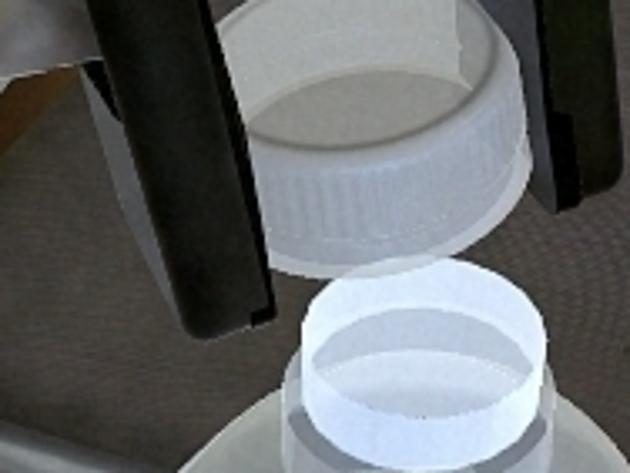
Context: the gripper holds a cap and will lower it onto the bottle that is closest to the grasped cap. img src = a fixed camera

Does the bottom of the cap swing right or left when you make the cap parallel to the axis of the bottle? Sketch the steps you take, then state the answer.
Bottom at (368, 164)
10 mm back along its center line: (353, 69)
If it were straight, that would be at (371, 63)
The difference has a component of 17.9 px left
At about 12.54 px/mm, that's 17.9 / 12.54 = 1.4 mm
Its top leans asin(1.4 / 10) = 8° that way, so its bottom points right
=> left

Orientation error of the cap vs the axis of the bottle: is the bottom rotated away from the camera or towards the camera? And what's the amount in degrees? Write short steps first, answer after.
If it were straight, the cap would be seen about 54° from end-on
It's seen about 50° from end-on
Its top leans 54 - 50 = 4° towards the camera, so its bottom points away from the camera
=> 4° away

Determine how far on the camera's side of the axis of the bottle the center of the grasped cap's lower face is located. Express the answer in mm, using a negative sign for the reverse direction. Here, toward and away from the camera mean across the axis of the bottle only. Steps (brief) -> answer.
Bottom at (368, 164), bottle at (425, 331)
Gap along the axis ≈ 17.1 mm
Pushed straight on, it lands at (362, 318)
Its miss has a component of 10.5 px away from the camera
Scale that way ≈ 7.4 px/mm
Offset = 10.5 / 7.4 = 1.4 mm
=> -1.4
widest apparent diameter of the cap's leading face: 334 px
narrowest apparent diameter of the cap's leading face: 213 px
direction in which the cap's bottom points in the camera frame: [0.03, 0.77, 0.64]
